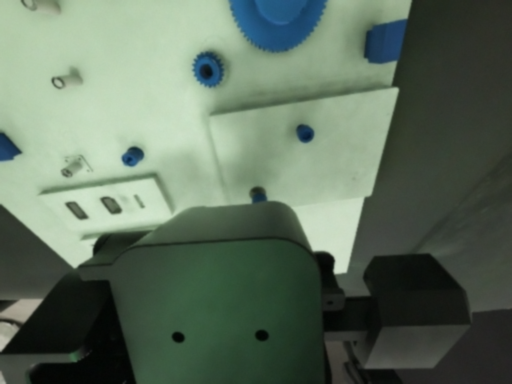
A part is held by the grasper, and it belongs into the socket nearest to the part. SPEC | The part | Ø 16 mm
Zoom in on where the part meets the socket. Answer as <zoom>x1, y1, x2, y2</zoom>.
<zoom>210, 140, 310, 240</zoom>
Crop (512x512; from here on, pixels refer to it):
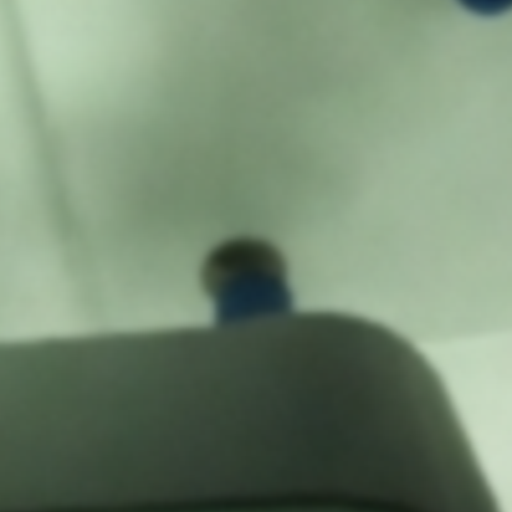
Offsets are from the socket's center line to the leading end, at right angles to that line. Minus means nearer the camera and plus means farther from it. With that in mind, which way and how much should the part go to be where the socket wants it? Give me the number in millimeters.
-4.3 mm
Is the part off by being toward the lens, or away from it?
Away from the lens, 4.3 mm.
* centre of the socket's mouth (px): (244, 274)
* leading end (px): (254, 301)
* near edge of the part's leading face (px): (249, 270)
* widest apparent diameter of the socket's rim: 87 px
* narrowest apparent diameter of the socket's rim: 70 px
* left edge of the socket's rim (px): (200, 280)
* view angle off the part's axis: 42.0°
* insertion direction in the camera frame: [-0.07, -0.58, 0.81]
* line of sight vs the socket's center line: 36.0°
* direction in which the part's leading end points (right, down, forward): [0.02, -0.64, 0.77]
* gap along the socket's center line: 3.3 mm
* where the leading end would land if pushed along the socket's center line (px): (252, 291)
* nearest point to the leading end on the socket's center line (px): (245, 284)
